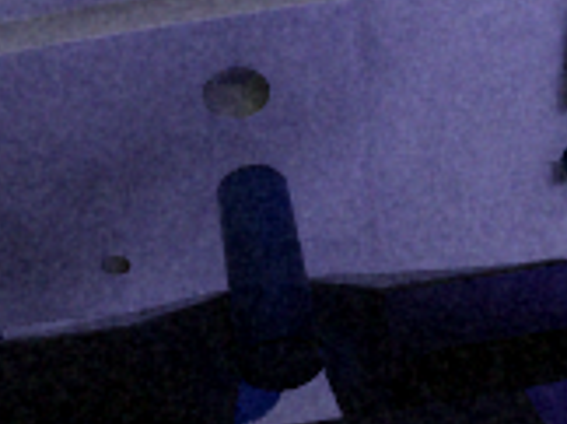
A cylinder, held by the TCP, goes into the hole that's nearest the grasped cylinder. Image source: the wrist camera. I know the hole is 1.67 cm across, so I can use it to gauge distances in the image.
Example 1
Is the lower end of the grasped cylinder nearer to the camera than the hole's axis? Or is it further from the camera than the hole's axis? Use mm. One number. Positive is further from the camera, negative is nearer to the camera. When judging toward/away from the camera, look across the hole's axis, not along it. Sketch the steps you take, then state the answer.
Leading end at (252, 191), hole at (236, 94)
Gap along the axis ≈ 36.3 mm
Pushed straight in, it lands at (238, 86)
Its miss has a component of 6.9 px nearer to the camera
Scale that way ≈ 3.06 px/mm
Offset = 6.9 / 3.06 = 2.3 mm
Answer: -2.3
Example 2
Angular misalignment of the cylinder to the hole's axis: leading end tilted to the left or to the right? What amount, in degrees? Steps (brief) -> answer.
Leading end at (252, 191)
30 mm back along its center line: (268, 290)
If it were straight, that would be at (267, 298)
The difference has a component of 2.1 px to the right
At about 5.01 px/mm, that's 2.1 / 5.01 = 0.4 mm
Its tail end leans asin(0.4 / 30) = 1° that way, so its leading end points to the left
Answer: left, 1°
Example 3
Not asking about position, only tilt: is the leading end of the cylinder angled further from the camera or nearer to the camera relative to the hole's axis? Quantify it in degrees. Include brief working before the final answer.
If it were straight, the cylinder would be seen about 46° from end-on
It's seen about 41° from end-on
Its tail end leans 46 - 41 = 5° nearer to the camera, so its leading end points further from the camera
Answer: further, 5°
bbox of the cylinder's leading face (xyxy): [216, 163, 288, 218]
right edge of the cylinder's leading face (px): (288, 186)
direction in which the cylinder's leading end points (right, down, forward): [-0.14, -0.66, 0.73]
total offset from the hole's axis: 2.4 mm
